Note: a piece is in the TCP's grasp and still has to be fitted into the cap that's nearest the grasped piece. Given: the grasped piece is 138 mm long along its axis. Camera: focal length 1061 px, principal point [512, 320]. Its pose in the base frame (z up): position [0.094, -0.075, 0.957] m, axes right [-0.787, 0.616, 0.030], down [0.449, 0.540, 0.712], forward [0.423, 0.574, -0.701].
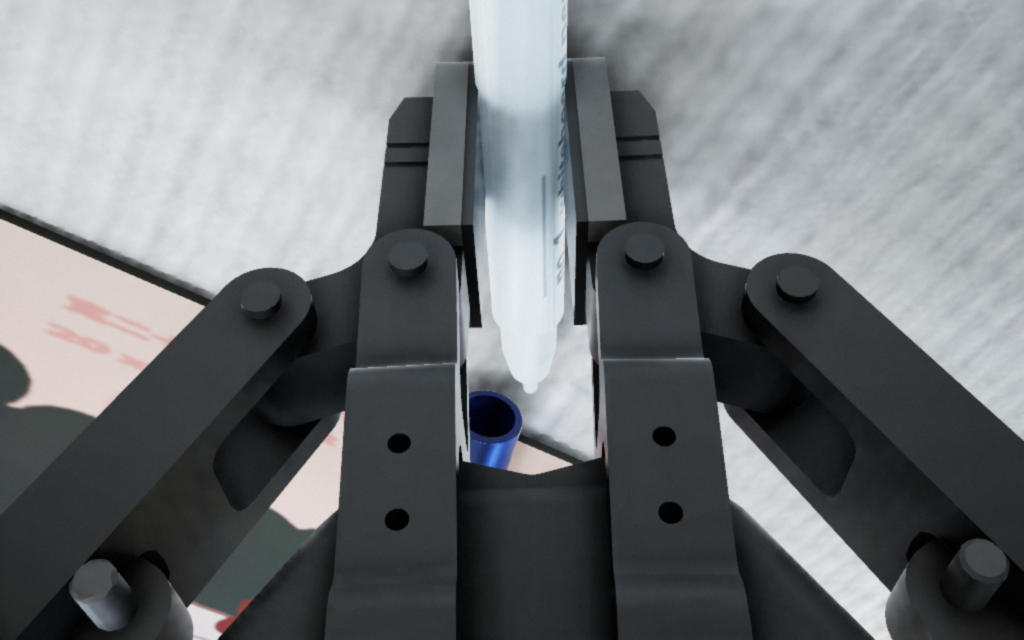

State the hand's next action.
Swing the piece's rear end 11° right and 11° farther from the camera, pivoting on its leading end. Shift the piece 6.8 mm left and 5.5 mm closer to the camera. Then push it straight in.

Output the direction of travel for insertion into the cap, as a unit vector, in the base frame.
[0.76, 0.65, 0.03]

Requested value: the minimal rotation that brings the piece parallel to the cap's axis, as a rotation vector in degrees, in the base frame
[5, -6, -13]

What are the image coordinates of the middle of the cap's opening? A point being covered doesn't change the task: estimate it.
[488, 415]

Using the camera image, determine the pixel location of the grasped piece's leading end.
[530, 387]

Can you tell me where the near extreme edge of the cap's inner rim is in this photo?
[482, 435]

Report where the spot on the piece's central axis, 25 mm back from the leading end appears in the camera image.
[528, 313]

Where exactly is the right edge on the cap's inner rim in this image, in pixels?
[514, 423]

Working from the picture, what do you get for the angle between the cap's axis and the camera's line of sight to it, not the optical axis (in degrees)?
42

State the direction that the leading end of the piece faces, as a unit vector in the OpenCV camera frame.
[0.03, 0.62, 0.79]

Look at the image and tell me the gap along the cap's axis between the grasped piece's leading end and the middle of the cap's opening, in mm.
6.0

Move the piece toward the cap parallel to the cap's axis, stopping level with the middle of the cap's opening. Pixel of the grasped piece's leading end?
[524, 406]
